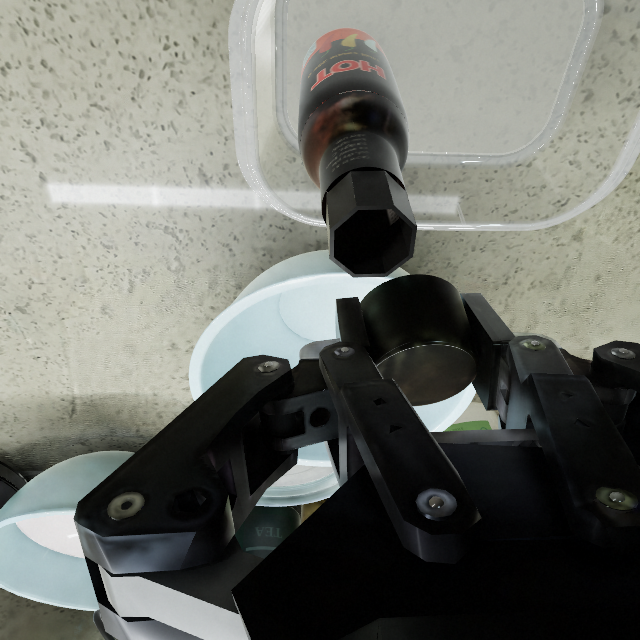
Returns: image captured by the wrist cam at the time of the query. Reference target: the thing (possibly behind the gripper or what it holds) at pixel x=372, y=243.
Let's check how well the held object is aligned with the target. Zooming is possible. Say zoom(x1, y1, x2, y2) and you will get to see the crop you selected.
zoom(220, 140, 510, 430)
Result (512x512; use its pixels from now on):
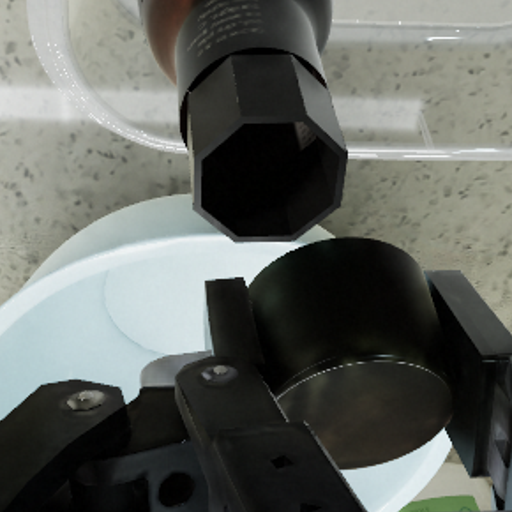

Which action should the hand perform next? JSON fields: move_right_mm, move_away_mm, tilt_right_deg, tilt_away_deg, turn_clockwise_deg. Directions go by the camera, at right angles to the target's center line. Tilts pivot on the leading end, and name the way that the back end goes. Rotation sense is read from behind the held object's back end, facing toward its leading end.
{"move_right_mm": -6.3, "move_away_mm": -21.0, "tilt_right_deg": 1, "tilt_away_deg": -6, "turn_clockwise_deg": 0}

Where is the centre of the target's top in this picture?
(268, 182)

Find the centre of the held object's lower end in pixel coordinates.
(331, 303)

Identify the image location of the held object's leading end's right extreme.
(427, 283)

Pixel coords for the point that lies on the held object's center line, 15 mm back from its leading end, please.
(345, 367)

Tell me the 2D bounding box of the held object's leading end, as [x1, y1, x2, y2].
[239, 234, 425, 361]

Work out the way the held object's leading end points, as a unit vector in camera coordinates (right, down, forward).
[-0.05, -0.75, 0.66]

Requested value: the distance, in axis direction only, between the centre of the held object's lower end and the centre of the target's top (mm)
11.6

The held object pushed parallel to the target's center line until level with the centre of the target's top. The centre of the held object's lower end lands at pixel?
(322, 262)

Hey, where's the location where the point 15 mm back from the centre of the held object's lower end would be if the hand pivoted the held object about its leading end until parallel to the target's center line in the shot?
(346, 361)
